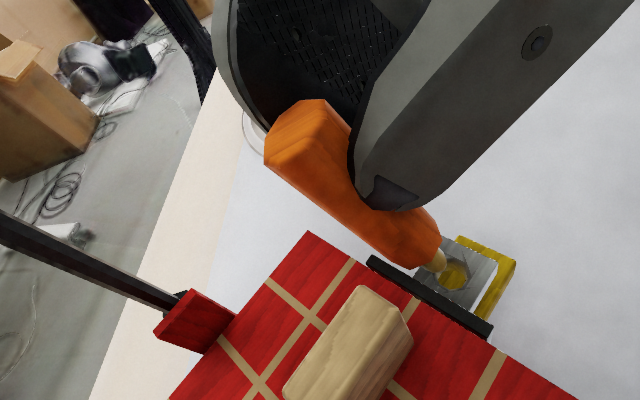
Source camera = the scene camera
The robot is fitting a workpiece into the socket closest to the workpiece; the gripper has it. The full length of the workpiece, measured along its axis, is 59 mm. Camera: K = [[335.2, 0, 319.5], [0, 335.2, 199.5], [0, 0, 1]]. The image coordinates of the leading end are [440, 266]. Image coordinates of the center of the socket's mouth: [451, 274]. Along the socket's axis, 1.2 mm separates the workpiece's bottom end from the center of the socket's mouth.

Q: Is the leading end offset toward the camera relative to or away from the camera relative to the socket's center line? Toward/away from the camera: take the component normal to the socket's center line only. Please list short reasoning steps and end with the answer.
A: Leading end at [440, 266], socket at [451, 274]
Gap along the axis ≈ 1.2 mm
Pushed straight in, it lands at [440, 268]
Its miss has a component of 6.2 px away from the camera
Scale that way ≈ 3.58 px/mm
Offset = 6.2 / 3.58 = 1.7 mm
Final answer: away

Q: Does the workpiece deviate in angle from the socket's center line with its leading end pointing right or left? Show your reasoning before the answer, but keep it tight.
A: Leading end at [440, 266]
50 mm back along its center line: [324, 160]
If it were straight, that would be at [420, 130]
The difference has a component of 100.1 px left
At about 6.19 px/mm, that's 100.1 / 6.19 = 16.2 mm
Its top leans asin(16.2 / 50) = 19° that way, so its leading end points right
Final answer: right
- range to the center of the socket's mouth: 9.6 cm
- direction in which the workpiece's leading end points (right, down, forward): [0.62, 0.49, 0.62]
